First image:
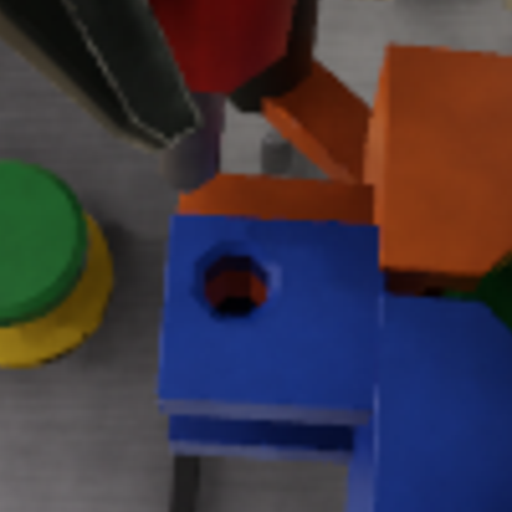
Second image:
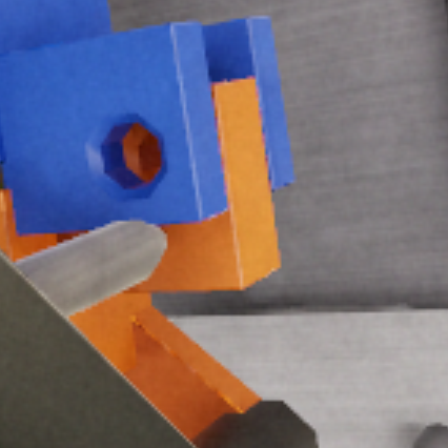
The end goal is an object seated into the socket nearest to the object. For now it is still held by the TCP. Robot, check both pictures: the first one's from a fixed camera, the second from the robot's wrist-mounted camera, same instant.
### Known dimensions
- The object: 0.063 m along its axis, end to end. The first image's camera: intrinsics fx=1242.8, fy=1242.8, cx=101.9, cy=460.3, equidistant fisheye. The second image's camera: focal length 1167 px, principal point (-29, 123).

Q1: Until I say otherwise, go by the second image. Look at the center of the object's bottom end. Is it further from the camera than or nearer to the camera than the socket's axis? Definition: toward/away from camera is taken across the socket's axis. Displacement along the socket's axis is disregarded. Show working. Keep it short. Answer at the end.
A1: The second image: leading end at (156, 238), socket at (126, 156)
The first image: leading end at (185, 184), socket at (235, 281)
Let g be the gap along the axis, d the offset away from the second image's camera, and s the offset downward in the second image
s ≈ 9.4 mm
In the second image it looks -0.7 mm out along the axis: 0.46 g + 0.88 d - 0.07 s = -0.7
In the first image it looks -5.4 mm across the axis (right is positive): 0.99 d - 0.15 s = -5.4
Solving: g = 7.6 mm, d = -4.0 mm
Final answer: nearer

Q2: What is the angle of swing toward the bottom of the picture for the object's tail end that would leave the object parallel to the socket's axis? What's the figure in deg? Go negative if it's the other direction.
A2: -1

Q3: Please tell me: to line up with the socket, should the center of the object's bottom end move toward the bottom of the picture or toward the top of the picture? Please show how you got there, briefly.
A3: Leading end at (156, 238), socket at (126, 156)
Gap along the axis ≈ 7.5 mm
Pushed straight in, it lands at (185, 226)
Its miss has a component of 85.2 px toward the bottom of the picture
Scale that way ≈ 9.04 px/mm
Offset = 85.2 / 9.04 = 9.4 mm
Final answer: up

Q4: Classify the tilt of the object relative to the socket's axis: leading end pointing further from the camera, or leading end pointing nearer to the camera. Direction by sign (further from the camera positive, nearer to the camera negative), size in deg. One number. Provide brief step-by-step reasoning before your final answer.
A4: Leading end at (156, 238)
20 mm back along its center line: (49, 285)
If it were straight, that would be at (62, 278)
The difference has a component of 14.4 px further from the camera
At about 9.28 px/mm, that's 14.4 / 9.28 = 1.6 mm
Its tail end leans asin(1.6 / 20) = 5° that way, so its leading end points nearer to the camera
Final answer: -5

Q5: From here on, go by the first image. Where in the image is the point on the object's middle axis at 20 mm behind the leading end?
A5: (192, 94)

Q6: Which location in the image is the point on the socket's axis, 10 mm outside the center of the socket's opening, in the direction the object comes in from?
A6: (235, 250)

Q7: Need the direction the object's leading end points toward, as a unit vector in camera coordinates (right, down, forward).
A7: [0.03, 0.22, 0.98]

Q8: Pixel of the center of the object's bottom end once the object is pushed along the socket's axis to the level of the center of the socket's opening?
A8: (188, 210)

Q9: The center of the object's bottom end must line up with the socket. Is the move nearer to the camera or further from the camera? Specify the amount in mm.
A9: 9.0 mm nearer
